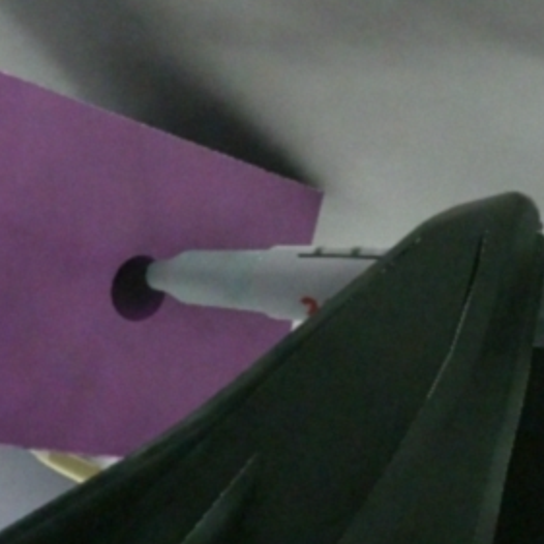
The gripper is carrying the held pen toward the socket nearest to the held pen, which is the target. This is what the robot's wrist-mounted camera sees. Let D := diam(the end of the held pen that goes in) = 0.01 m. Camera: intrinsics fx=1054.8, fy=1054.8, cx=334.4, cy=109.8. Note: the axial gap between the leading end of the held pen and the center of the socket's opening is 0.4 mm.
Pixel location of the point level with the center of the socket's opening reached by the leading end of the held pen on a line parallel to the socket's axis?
(142, 273)
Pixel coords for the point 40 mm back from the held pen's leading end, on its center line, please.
(313, 283)
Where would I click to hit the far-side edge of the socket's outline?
(165, 293)
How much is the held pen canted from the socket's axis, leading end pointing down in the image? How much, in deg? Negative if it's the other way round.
5.0
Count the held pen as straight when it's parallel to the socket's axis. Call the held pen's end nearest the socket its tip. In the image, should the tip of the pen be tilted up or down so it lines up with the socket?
up
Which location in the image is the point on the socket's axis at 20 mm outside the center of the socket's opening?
(216, 306)
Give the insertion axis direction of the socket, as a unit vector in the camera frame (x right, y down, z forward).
[-0.70, -0.01, 0.72]
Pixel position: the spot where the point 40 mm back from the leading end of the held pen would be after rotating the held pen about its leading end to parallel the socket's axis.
(313, 311)
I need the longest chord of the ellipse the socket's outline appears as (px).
68 px
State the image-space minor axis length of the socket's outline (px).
54 px
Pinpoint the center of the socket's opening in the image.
(139, 288)
